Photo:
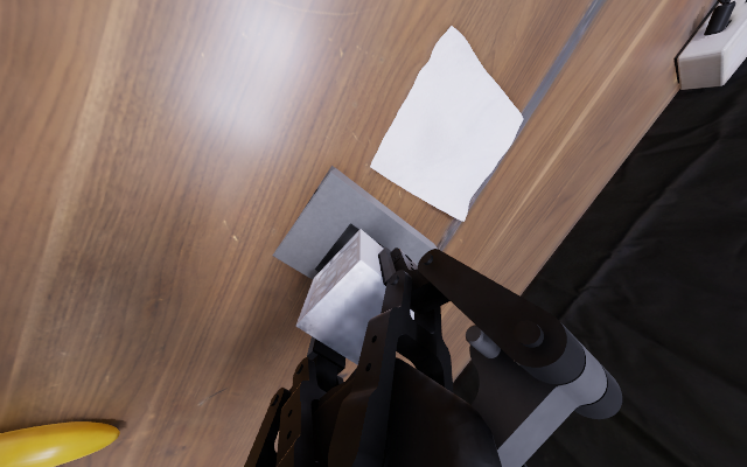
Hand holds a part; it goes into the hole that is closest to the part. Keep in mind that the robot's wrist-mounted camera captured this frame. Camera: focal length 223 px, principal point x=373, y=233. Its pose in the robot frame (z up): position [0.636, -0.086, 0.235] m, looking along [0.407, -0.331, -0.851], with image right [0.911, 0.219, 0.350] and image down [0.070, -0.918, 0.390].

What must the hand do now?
Twist the part 5 degrees counterclockwise, as seen from its back end. Move the part 5.1 mm left and 6.9 mm away from the camera. Then push it straight in.
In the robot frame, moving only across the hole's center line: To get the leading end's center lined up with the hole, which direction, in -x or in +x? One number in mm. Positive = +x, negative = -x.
-3.6
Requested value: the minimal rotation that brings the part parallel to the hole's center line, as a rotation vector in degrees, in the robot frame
[1, 0, 0]
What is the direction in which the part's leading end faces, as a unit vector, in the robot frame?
[0.31, -0.02, -0.95]
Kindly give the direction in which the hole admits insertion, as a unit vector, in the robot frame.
[0.31, 0.00, -0.95]
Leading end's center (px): x=361, y=274
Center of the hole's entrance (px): x=356, y=263
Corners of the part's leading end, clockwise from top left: x=360, y=228, x=409, y=270, x=363, y=314, x=313, y=278
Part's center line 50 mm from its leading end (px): x=362, y=319
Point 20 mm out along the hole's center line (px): x=355, y=274
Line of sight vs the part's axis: 30 degrees
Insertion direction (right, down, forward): [-0.05, -0.35, 0.94]
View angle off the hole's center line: 28 degrees
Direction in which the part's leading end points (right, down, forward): [-0.06, -0.33, 0.94]
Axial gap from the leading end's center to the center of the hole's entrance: 30.9 mm
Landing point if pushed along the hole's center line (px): x=362, y=256
